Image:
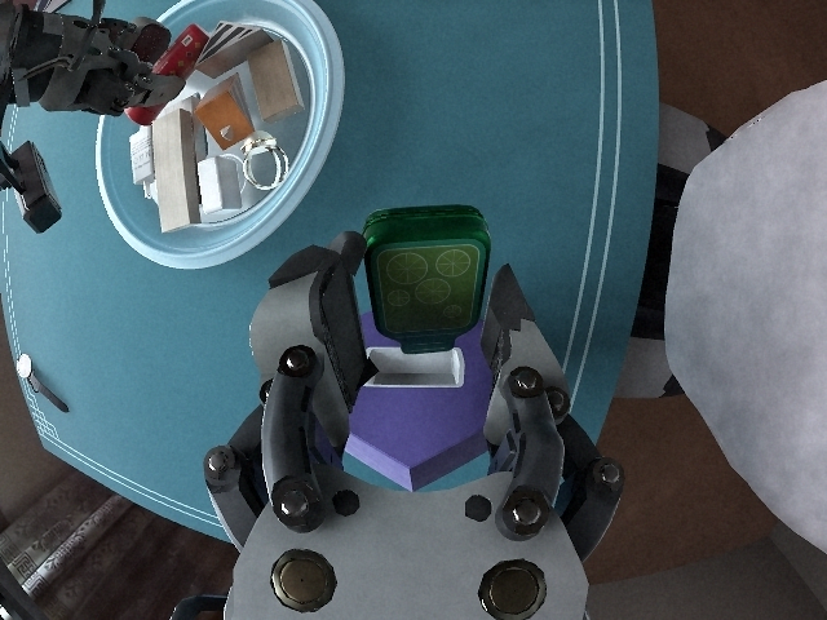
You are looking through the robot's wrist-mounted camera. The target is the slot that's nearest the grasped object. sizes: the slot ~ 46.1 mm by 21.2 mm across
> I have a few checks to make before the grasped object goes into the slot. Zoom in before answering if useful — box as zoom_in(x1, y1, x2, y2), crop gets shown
zoom_in(270, 100, 570, 400)
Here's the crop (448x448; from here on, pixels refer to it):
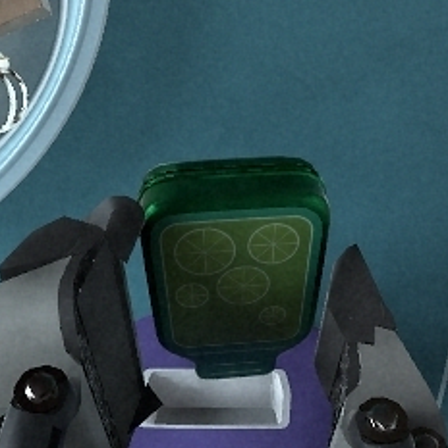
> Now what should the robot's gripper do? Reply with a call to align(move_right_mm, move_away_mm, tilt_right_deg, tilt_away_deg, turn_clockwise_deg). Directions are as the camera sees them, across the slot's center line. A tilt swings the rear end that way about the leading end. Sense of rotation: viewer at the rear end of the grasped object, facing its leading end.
align(-6.7, 0.4, 0, 0, 6)
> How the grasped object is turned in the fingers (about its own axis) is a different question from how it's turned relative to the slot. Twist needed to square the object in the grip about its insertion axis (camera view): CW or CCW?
CW
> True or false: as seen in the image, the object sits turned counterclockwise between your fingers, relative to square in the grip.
True
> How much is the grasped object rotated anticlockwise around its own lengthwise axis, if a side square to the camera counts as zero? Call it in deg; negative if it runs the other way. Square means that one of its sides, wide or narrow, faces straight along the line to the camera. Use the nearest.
+6
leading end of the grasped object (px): (233, 357)
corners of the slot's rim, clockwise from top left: (147, 371), (281, 371), (284, 425), (141, 424)
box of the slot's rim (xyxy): [141, 371, 284, 425]
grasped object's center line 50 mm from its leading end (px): (232, 226)
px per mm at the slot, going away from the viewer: 2.5
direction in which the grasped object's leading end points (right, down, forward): [0.03, 0.66, 0.75]
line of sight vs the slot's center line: 33°
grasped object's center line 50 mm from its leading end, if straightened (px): (231, 226)
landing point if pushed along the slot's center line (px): (233, 397)
